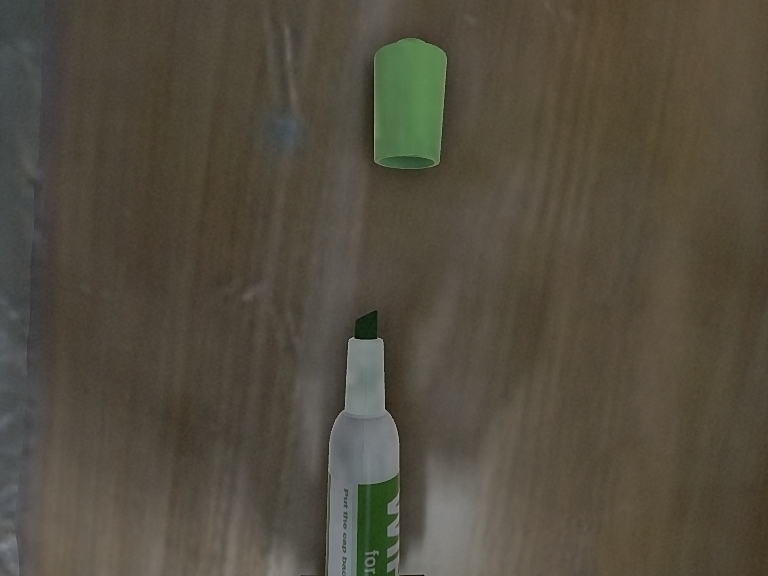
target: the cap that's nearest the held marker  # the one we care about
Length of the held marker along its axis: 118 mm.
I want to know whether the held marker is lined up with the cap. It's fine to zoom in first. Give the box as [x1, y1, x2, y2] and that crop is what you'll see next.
[140, 90, 520, 470]
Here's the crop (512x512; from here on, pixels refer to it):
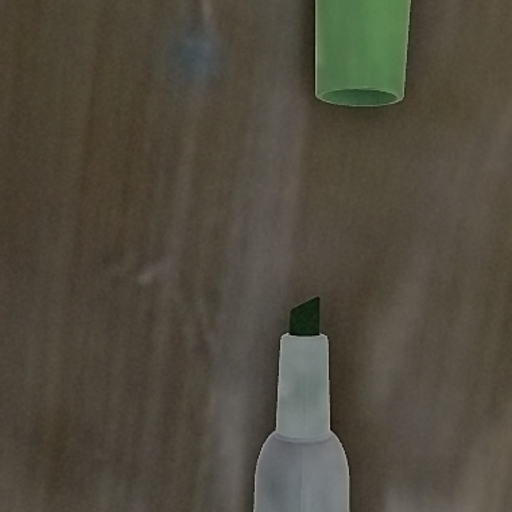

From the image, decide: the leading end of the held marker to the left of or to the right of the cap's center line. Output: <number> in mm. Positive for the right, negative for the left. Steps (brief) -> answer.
Leading end at (310, 296), cap at (359, 97)
Gap along the axis ≈ 34.8 mm
Pushed straight in, it lands at (316, 87)
Its miss has a component of 43.1 px to the left
Scale that way ≈ 5.84 px/mm
Offset = 43.1 / 5.84 = 7.4 mm
=> -7.4

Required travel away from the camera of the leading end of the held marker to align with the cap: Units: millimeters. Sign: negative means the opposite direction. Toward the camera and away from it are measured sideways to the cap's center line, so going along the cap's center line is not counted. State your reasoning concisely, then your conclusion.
Leading end at (310, 296), cap at (359, 97)
Gap along the axis ≈ 34.8 mm
Pushed straight in, it lands at (316, 87)
Its miss has a component of 9.3 px nearer to the camera
Scale that way ≈ 1.3 px/mm
Offset = 9.3 / 1.3 = 7.2 mm
=> 7.2
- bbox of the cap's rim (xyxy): [321, 88, 397, 105]
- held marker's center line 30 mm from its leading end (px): (307, 472)
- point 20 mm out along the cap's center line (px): (355, 210)
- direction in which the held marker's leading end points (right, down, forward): [0.02, -1.00, -0.01]
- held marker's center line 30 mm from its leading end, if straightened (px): (305, 467)
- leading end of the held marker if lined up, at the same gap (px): (352, 292)
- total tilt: 4°
